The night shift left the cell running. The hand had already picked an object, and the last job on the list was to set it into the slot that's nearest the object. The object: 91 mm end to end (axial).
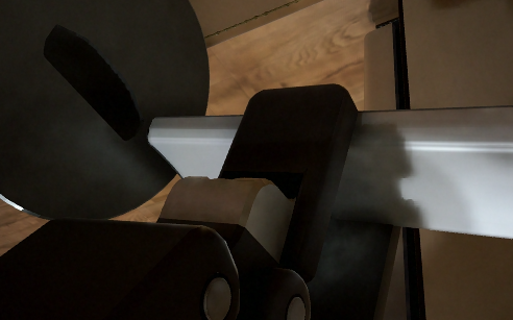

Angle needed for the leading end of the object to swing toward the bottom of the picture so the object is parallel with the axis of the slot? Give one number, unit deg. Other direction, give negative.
-8.3
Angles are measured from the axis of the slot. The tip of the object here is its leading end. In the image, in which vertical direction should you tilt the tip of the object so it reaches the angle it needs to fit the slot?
Up
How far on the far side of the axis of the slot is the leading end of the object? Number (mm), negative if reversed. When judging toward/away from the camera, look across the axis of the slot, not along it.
+24.0
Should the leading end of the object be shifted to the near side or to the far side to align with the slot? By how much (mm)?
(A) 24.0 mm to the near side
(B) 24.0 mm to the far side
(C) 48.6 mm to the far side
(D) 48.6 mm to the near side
A
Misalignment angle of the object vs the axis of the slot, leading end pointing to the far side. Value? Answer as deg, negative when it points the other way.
-9.4
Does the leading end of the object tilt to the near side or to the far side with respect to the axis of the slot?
Near side
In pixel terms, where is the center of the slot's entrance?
(100, 82)
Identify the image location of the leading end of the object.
(179, 161)
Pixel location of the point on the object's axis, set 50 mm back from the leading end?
(353, 168)
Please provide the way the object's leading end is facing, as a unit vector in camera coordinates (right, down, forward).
[-0.81, -0.02, 0.58]
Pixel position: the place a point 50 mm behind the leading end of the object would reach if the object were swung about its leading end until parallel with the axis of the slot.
(329, 200)
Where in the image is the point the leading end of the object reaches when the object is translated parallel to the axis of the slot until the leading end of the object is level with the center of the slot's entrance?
(167, 157)
